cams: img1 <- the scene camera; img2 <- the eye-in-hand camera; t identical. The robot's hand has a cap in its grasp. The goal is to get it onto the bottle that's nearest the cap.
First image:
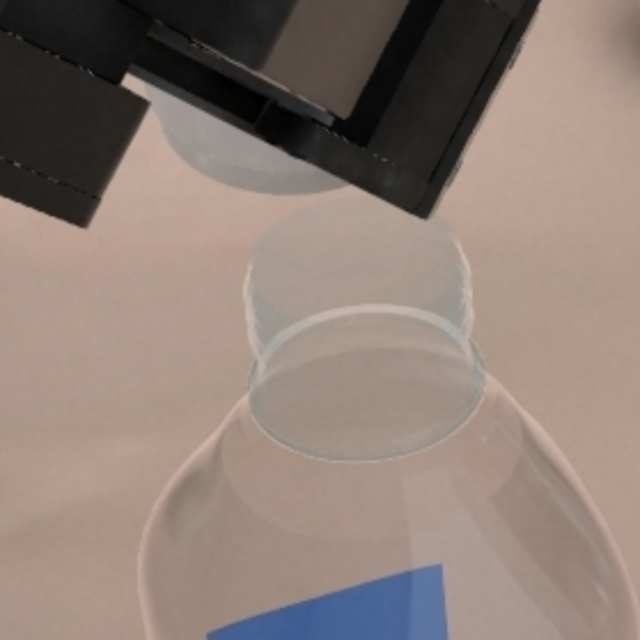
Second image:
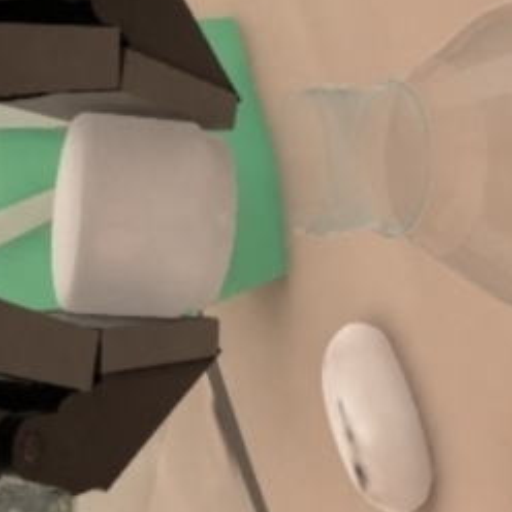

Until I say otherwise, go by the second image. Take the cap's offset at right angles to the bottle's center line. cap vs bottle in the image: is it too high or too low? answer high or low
low

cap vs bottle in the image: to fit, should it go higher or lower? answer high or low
high

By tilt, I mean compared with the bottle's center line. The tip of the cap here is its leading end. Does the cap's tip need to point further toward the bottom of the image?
No
